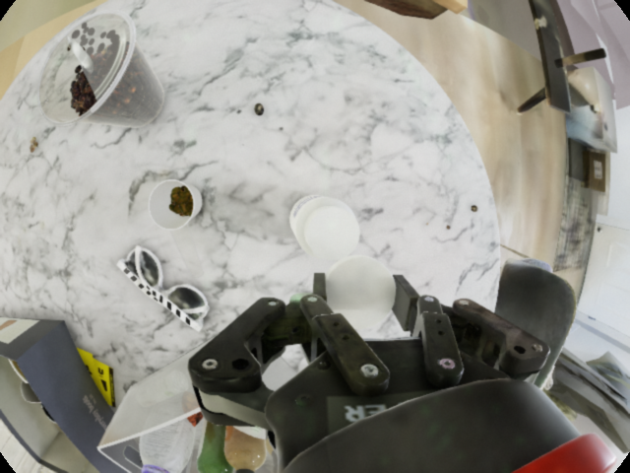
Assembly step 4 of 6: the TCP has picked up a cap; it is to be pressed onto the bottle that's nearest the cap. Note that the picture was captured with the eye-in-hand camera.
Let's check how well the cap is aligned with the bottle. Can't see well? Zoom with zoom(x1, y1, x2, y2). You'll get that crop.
zoom(250, 170, 450, 370)
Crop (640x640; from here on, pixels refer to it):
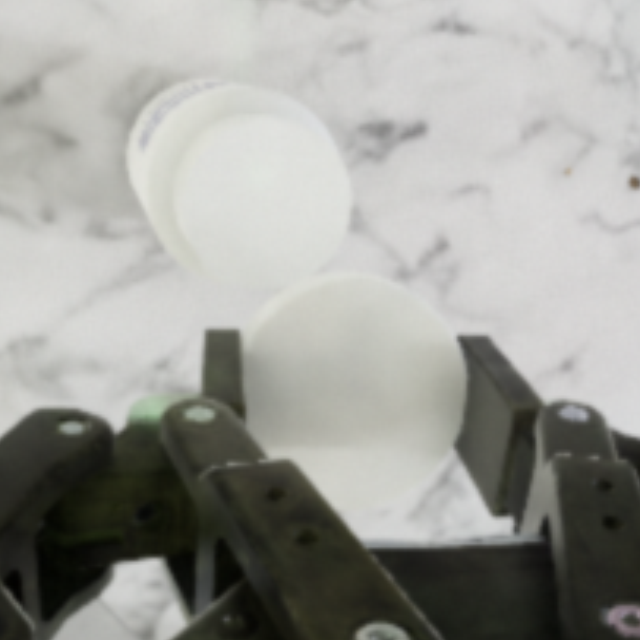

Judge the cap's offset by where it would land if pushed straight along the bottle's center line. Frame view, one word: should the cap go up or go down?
up

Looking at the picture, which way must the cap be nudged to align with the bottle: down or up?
Up

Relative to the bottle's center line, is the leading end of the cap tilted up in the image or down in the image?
down

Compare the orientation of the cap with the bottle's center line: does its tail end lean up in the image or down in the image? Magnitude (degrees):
up, 9°

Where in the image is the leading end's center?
[342, 383]

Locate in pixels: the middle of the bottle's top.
[269, 206]

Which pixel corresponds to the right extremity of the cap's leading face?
[451, 377]

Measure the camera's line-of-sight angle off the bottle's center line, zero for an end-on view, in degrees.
18°

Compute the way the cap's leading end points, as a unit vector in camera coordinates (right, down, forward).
[-0.01, -0.04, 1.00]

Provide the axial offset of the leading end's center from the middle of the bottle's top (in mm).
34.1 mm

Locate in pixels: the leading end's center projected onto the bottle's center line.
[312, 238]

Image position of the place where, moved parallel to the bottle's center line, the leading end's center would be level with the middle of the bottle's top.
[297, 330]
